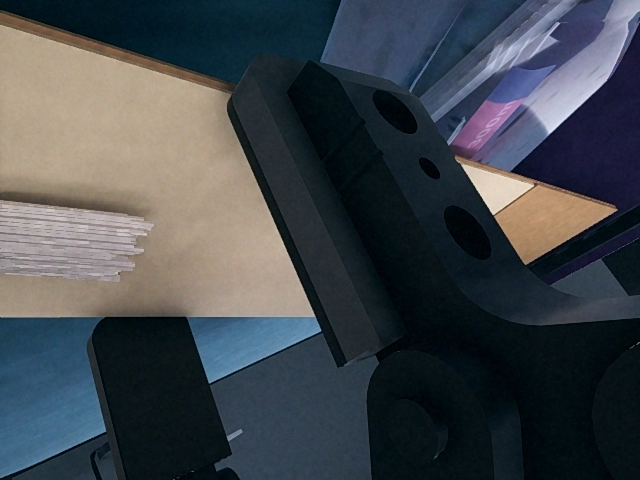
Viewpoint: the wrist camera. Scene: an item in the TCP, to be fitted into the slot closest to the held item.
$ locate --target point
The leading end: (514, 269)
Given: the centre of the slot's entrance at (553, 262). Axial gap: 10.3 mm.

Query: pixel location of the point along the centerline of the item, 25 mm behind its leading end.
(467, 264)

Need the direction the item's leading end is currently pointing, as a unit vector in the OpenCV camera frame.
[0.79, 0.10, 0.61]

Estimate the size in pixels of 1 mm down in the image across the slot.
3.1

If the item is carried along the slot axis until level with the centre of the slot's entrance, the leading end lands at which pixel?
(521, 266)

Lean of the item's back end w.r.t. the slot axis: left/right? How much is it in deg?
17° left

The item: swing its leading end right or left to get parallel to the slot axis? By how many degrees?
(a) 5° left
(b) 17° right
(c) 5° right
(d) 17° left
d

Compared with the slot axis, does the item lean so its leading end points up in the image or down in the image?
Down

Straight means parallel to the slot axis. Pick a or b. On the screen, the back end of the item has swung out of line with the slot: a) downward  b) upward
b

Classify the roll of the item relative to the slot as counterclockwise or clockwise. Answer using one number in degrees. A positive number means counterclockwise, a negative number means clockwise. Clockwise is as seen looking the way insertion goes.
-1

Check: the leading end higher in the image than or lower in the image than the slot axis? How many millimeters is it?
2.2 mm lower

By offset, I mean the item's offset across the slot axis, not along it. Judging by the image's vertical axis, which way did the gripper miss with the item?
Down

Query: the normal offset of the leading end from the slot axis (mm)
10.0
